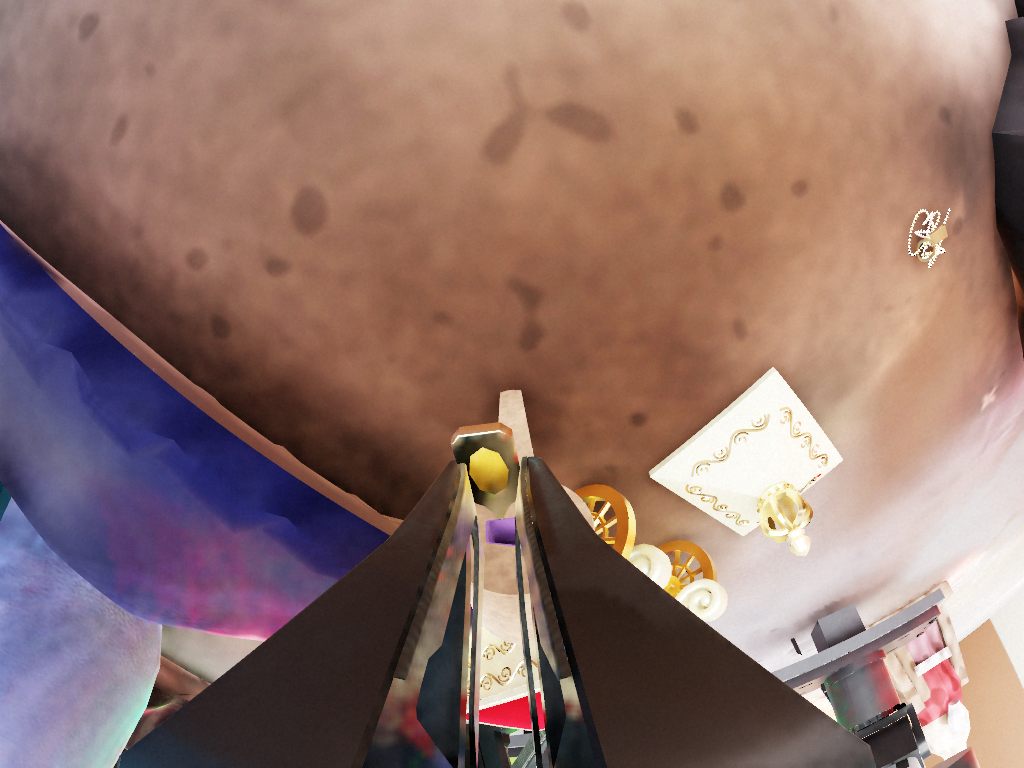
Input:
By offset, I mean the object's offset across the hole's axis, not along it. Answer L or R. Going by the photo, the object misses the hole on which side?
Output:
L

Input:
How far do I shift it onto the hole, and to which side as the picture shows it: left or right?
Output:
3.4 mm to the right

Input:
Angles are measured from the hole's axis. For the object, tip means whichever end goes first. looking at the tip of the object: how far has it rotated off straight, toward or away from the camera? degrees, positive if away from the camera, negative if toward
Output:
-4°

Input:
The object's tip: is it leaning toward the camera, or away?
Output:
toward

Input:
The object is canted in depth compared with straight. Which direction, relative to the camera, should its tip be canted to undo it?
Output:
Away from the camera

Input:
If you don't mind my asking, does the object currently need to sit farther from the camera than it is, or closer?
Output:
farther
